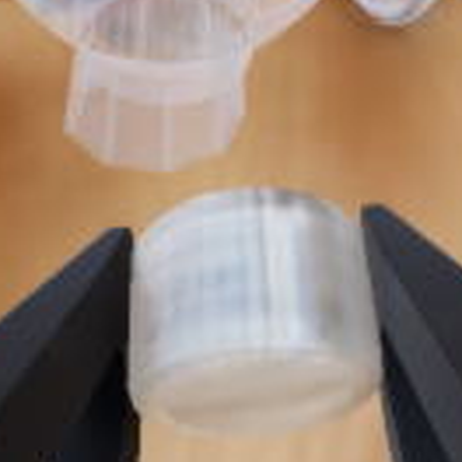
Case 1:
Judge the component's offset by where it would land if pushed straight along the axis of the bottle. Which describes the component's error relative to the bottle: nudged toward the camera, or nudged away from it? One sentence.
It's nudged away from the camera.
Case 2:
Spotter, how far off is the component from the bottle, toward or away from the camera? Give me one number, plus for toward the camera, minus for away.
-6.0 mm
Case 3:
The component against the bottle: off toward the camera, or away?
away
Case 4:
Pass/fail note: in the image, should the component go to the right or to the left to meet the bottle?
To the left
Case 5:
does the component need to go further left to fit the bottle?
yes
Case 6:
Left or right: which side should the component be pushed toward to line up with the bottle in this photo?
left
